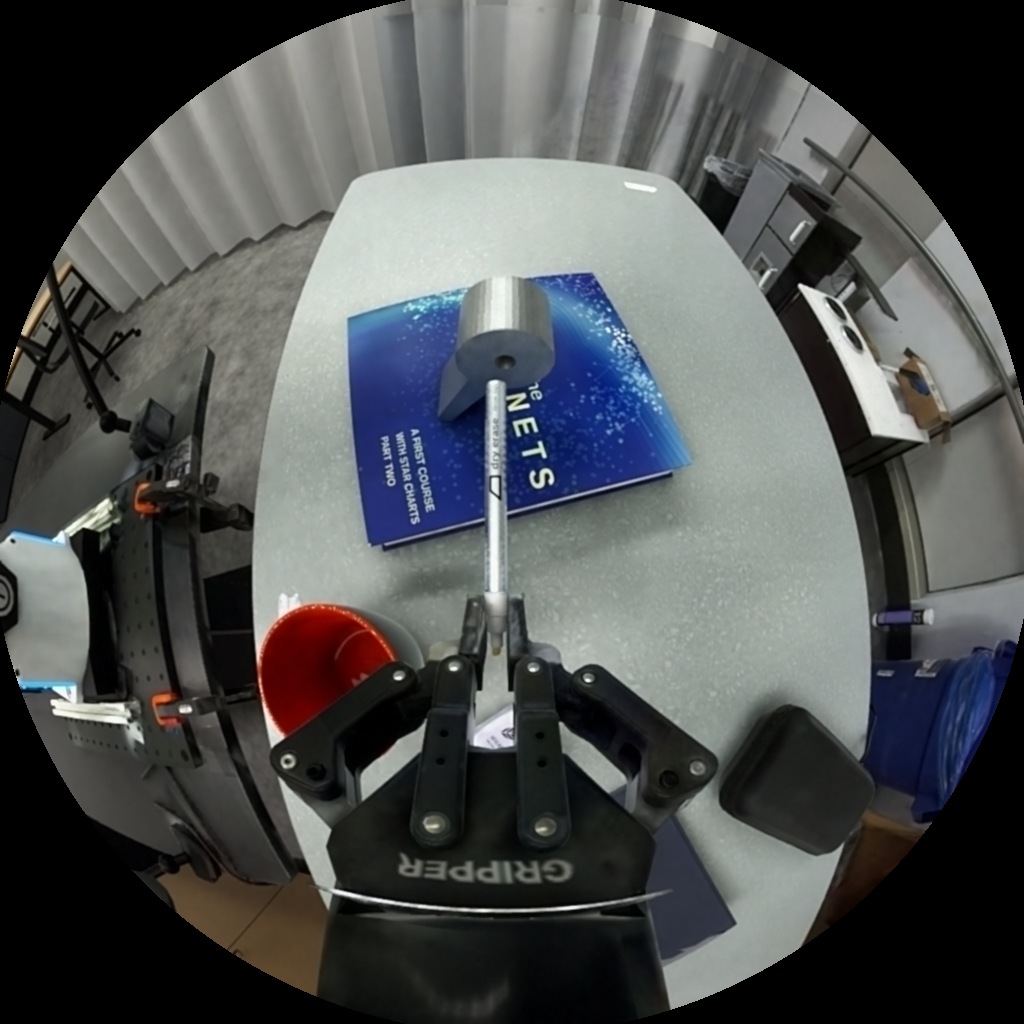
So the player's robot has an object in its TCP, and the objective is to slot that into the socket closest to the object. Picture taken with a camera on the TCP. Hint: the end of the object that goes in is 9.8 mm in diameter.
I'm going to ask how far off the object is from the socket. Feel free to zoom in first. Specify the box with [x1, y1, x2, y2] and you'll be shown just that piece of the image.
[420, 310, 570, 460]
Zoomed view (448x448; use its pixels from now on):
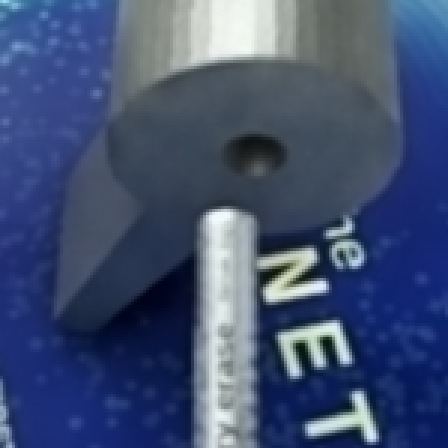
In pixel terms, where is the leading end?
[227, 221]
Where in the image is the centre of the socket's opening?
[254, 155]
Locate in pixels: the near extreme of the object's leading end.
[227, 207]
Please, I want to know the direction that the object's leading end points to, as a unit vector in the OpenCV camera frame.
[-0.01, -0.99, 0.11]
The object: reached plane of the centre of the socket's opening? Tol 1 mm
no
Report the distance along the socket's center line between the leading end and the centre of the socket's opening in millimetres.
19 mm
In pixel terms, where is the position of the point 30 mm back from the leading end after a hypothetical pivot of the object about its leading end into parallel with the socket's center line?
[224, 384]
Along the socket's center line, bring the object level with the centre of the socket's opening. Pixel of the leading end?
[229, 133]
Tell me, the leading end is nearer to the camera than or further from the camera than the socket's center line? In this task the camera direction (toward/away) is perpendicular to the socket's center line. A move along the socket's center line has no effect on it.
nearer
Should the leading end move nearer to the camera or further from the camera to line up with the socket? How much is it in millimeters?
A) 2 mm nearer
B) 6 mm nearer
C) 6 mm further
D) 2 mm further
C
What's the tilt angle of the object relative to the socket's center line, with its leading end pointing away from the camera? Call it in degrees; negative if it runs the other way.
-7.8
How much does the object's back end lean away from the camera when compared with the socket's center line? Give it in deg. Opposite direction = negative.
+7.8
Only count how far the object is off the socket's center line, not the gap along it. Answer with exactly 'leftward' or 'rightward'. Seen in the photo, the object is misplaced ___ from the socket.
leftward
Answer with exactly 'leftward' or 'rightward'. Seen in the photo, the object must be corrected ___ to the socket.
rightward
